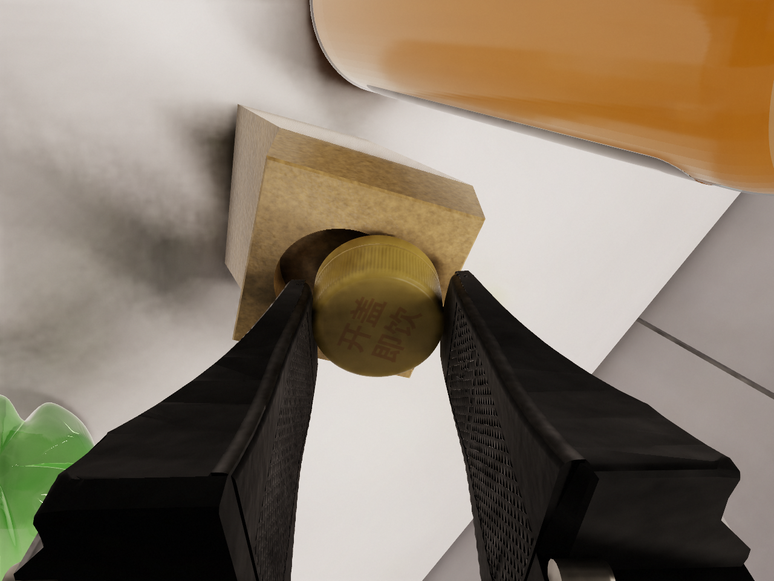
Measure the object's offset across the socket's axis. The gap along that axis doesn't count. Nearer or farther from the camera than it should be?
nearer
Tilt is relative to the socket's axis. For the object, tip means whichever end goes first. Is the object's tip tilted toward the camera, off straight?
No.
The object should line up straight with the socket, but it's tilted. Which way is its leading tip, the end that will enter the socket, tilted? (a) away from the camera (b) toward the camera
a
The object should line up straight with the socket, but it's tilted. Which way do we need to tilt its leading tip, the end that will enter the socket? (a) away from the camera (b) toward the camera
b
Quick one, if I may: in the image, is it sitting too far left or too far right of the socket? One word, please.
right
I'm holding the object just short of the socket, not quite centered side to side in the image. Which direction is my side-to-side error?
Rightward.
